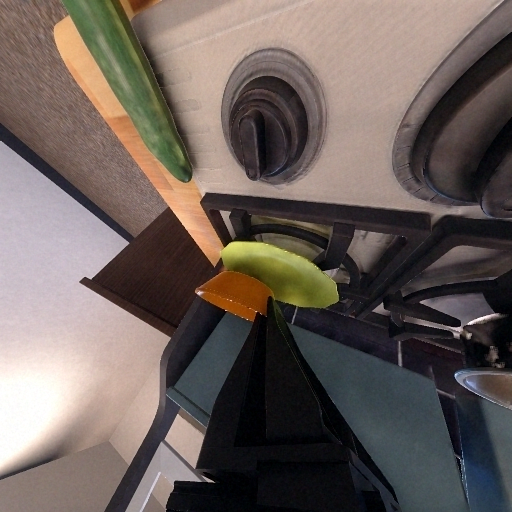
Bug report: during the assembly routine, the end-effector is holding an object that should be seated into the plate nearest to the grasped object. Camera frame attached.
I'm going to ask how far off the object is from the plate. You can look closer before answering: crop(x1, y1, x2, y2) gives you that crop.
crop(120, 150, 350, 380)
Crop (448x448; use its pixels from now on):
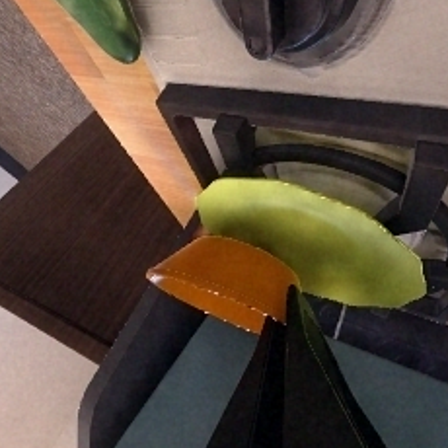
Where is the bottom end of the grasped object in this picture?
(247, 260)
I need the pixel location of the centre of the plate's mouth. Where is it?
(299, 255)
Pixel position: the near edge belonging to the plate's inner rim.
(326, 214)
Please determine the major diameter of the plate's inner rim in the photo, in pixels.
187 px
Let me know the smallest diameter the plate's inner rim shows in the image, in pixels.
77 px
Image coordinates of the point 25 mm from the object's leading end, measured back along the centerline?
(227, 309)
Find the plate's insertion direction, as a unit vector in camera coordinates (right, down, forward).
[0.40, -0.78, 0.49]
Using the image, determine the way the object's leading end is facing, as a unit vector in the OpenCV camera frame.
[0.34, -0.82, 0.45]
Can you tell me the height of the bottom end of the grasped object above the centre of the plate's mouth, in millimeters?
5.0 mm
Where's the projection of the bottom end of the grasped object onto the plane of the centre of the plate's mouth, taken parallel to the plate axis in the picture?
(251, 252)
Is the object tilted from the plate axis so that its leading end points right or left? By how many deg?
Left, 4°
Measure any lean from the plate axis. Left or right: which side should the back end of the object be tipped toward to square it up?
Left
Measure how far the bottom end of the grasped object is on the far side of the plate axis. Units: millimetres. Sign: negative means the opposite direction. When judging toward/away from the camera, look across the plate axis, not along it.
21.3
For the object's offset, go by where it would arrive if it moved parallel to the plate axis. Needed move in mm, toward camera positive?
21.3 mm
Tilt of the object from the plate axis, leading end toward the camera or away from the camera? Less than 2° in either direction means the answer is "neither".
Toward
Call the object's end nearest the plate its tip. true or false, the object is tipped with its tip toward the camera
true
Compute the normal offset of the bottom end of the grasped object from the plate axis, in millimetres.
29.8 mm
